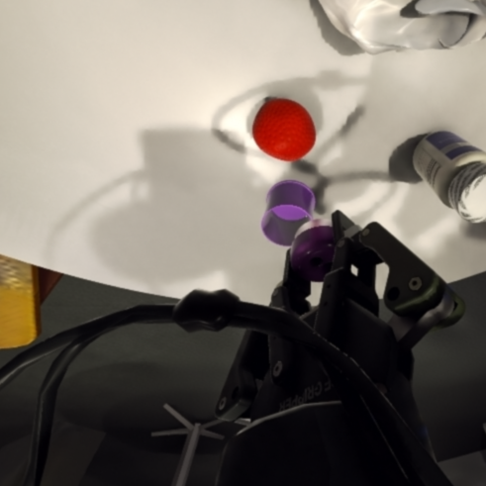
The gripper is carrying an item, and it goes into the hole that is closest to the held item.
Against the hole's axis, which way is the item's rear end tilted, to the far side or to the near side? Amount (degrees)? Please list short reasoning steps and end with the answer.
Leading end at x=320, y=238
20 mm back along its center line: x=322, y=257
If it were straight, that would be at x=321, y=256
The difference has a component of 1.1 px to the far side
At about 1.04 px/mm, that's 1.1 / 1.04 = 1.1 mm
Its rear end leans asin(1.1 / 20) = 3° that way, so its leading end points to the near side
Final answer: far side, 3 degrees
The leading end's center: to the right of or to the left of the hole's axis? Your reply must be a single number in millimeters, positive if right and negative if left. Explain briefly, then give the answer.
Leading end at x=320, y=238, hole at x=288, y=226
Gap along the axis ≈ 19.6 mm
Pushed straight in, it lands at x=319, y=224
Its miss has a component of 31.5 px right
Scale that way ≈ 1.19 px/mm
Offset = 31.5 / 1.19 = 26.5 mm
Final answer: 26.5
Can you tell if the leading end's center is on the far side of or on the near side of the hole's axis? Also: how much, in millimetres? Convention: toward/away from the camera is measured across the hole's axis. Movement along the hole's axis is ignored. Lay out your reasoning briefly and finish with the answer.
Leading end at x=320, y=238, hole at x=288, y=226
Gap along the axis ≈ 19.6 mm
Pushed straight in, it lands at x=319, y=224
Its miss has a component of 3.6 px to the near side
Scale that way ≈ 0.96 px/mm
Offset = 3.6 / 0.96 = 3.8 mm
Final answer: near side, 3.8 mm
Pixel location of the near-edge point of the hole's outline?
x=288, y=205
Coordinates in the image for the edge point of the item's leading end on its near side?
x=322, y=218
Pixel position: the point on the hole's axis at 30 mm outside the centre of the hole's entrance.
x=284, y=250
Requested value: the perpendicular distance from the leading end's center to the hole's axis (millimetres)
26.7 mm
